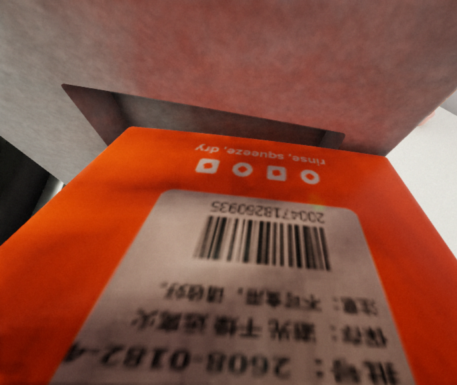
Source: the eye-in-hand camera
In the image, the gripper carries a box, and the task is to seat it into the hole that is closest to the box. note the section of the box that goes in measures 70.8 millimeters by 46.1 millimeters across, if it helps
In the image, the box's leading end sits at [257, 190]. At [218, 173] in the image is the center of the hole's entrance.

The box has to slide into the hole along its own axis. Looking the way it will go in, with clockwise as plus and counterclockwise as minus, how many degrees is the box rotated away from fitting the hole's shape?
-2°
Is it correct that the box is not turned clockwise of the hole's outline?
Yes
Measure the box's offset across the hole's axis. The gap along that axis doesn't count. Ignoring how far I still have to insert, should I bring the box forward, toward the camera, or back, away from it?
I should bring it forward.
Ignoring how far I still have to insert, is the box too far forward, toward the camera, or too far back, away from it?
It's too far back.
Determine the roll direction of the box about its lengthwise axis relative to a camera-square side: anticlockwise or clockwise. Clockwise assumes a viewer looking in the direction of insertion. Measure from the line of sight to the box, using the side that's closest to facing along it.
Clockwise
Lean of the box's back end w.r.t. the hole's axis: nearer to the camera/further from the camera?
Nearer
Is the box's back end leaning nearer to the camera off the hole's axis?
Yes
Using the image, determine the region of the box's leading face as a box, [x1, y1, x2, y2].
[135, 126, 377, 225]
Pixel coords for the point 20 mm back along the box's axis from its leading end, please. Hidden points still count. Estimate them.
[253, 242]
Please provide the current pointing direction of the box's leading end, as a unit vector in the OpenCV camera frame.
[0.06, -0.78, 0.62]
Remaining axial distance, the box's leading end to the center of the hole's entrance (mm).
2.6 mm
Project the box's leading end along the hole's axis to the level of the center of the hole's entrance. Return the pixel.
[257, 185]
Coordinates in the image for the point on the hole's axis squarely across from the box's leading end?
[217, 179]
